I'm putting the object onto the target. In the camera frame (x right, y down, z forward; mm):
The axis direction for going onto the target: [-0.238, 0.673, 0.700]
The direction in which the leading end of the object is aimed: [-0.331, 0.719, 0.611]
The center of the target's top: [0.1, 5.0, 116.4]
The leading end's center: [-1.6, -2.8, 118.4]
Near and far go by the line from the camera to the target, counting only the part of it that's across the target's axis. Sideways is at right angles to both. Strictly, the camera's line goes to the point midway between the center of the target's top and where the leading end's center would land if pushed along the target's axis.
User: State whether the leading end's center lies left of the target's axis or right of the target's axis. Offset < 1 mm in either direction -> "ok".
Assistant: Left
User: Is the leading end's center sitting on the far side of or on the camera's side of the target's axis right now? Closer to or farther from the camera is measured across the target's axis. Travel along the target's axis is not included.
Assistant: Far side
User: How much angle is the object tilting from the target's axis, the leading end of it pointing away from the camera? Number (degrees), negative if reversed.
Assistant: -7
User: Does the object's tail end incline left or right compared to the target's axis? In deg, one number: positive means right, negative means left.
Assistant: +4
